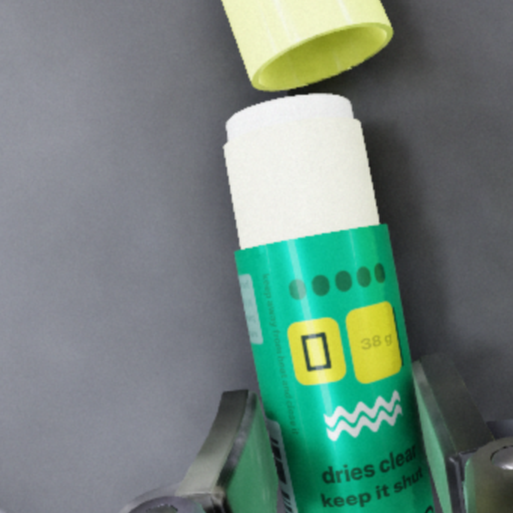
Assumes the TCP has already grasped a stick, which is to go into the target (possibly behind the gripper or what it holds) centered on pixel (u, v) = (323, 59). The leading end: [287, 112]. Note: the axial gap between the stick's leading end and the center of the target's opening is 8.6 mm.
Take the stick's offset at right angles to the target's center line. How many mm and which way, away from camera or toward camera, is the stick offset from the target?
3 mm toward the camera.

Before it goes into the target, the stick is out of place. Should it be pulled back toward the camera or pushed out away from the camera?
Pushed out

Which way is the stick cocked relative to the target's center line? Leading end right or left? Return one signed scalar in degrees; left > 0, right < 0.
-10

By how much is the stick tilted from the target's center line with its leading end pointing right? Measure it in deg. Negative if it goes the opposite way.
10

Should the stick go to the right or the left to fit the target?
It should go to the right.

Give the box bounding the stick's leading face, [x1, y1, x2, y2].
[225, 92, 350, 129]

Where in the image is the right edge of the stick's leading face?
[350, 100]

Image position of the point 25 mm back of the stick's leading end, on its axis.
[310, 237]

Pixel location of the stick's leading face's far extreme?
[295, 124]

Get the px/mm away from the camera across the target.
1.5

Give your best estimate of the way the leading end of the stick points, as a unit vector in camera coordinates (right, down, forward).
[-0.18, -0.98, 0.04]

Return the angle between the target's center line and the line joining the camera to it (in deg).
73

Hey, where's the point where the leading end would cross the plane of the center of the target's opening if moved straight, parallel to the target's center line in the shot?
[273, 73]

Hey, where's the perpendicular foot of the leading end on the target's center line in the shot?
[338, 96]

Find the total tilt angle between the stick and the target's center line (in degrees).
10
